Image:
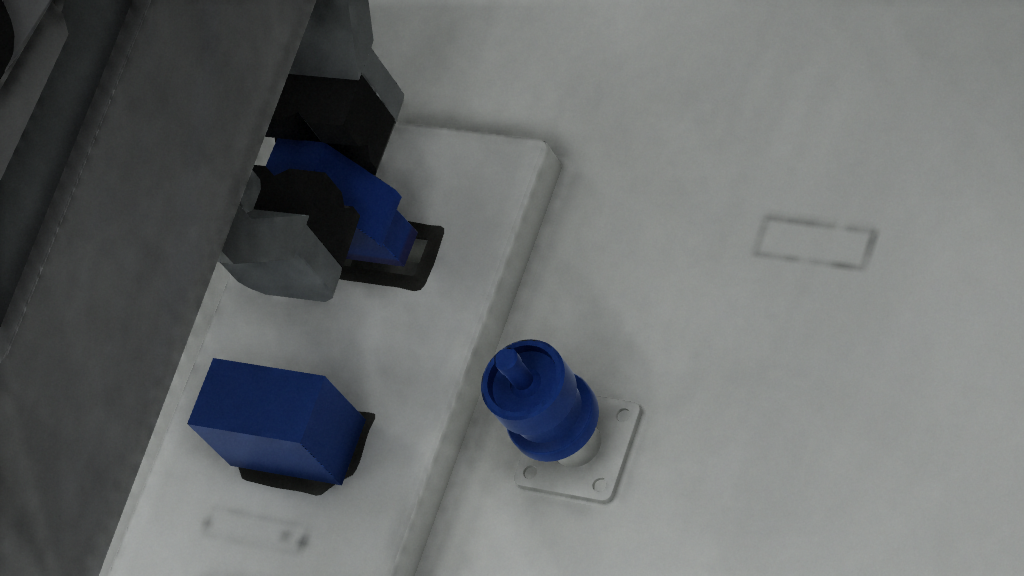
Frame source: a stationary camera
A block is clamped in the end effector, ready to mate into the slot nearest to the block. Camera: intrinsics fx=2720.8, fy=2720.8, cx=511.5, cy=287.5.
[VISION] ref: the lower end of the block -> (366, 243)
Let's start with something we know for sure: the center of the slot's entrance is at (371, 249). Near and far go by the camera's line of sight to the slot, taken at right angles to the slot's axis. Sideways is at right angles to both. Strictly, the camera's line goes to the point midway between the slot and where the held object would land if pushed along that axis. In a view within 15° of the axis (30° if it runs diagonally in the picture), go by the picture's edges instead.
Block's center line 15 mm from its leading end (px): (324, 198)
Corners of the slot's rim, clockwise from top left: (330, 223), (429, 237), (414, 276), (315, 261)
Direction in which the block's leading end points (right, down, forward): [0.42, 0.47, 0.78]
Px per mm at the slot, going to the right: 5.9
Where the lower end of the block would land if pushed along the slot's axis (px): (373, 252)
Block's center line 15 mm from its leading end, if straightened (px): (330, 199)
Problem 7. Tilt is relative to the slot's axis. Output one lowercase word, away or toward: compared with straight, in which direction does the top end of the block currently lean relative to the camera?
away
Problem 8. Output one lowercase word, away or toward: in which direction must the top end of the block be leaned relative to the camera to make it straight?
toward
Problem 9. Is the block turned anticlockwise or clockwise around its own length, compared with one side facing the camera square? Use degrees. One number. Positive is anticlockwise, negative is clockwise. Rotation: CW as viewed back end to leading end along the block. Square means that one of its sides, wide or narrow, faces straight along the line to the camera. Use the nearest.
+31.3
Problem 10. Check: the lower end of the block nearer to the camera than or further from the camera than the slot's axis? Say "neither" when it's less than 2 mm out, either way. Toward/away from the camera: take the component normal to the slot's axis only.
neither
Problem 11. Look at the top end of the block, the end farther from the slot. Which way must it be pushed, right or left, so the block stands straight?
Right
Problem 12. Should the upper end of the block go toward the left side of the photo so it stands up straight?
No
